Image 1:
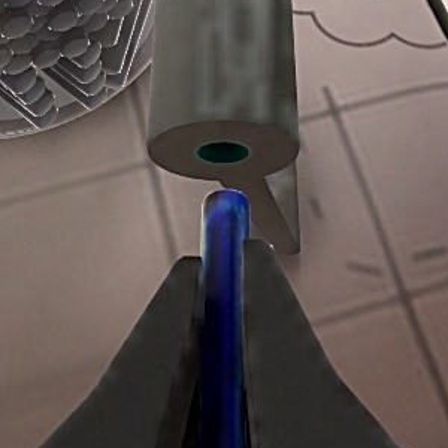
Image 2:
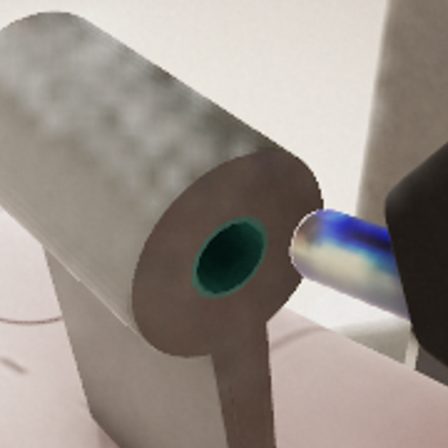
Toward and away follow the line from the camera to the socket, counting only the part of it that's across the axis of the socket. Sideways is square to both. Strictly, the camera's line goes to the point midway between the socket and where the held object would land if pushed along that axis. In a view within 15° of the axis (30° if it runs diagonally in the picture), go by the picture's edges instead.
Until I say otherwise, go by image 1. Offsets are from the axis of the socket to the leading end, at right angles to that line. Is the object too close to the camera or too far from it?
Too close
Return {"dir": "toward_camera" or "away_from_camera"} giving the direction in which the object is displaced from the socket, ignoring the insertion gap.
{"dir": "toward_camera"}
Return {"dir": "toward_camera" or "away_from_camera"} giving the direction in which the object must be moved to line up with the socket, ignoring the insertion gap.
{"dir": "away_from_camera"}
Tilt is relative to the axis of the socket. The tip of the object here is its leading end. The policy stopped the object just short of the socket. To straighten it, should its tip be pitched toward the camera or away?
Its tip should be pitched toward the camera.
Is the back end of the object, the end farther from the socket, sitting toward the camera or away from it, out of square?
Toward the camera
